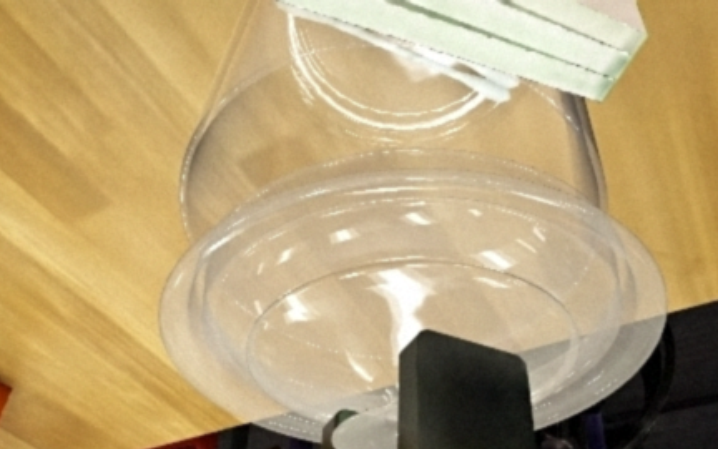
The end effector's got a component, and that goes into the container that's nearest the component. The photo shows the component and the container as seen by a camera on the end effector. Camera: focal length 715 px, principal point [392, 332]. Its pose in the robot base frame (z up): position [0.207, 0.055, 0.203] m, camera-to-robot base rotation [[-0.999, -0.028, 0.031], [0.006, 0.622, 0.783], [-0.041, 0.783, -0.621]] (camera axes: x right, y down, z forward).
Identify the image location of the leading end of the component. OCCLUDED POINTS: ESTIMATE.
[410, 303]
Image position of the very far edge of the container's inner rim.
[387, 357]
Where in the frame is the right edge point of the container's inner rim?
[595, 246]
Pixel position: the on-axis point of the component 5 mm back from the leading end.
[411, 323]
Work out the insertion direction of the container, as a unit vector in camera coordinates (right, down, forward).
[0.04, -0.78, 0.62]
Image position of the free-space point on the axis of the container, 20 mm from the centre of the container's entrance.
[386, 308]
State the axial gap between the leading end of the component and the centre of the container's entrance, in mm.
17 mm
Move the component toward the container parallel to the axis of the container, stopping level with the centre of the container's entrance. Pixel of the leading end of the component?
[412, 242]
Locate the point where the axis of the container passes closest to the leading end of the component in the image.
[387, 297]
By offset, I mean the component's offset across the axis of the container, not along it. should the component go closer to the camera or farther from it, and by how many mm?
closer to the camera, 1 mm
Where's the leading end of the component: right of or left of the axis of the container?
right
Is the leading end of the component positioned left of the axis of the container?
no
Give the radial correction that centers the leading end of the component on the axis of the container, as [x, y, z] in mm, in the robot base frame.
[4.6, -1.6, 0.0]
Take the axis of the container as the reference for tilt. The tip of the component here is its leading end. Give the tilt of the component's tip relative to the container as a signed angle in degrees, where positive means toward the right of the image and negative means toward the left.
-3°
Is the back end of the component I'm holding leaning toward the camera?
No.
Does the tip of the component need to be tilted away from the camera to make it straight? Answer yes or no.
yes
